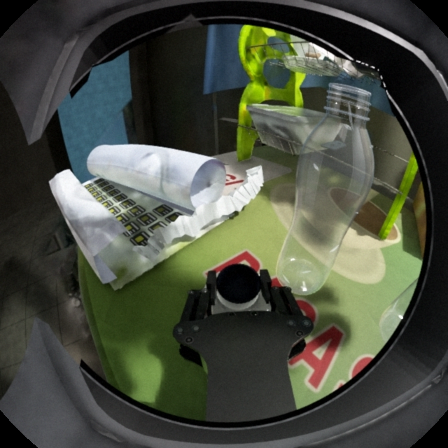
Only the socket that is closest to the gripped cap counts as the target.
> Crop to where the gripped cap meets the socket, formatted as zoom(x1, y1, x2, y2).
zoom(180, 260, 280, 360)
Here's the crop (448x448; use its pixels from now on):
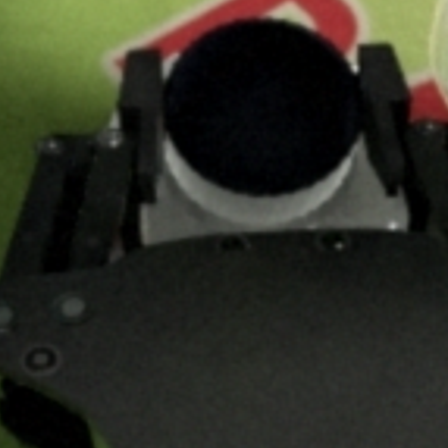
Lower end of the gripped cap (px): (258, 139)
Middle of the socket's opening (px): (258, 151)
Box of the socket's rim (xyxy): [158, 73, 356, 238]
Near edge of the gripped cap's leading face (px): (250, 225)
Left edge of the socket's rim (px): (159, 141)
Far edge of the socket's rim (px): (265, 73)
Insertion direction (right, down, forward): [0.00, 0.79, 0.61]
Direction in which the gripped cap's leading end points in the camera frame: [0.01, 0.68, 0.74]
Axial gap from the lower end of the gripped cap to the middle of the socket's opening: 0.006 m
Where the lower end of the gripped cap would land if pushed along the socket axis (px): (257, 154)

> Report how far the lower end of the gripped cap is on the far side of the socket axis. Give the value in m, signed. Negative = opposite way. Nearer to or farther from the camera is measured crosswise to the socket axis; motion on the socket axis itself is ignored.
-0.001

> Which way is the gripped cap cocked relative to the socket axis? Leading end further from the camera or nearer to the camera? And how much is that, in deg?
Further, 10°

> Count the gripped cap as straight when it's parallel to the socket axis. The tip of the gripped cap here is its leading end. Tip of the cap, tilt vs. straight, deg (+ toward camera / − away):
-10°

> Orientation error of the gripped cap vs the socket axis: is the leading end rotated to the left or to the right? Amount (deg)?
Left, 1°
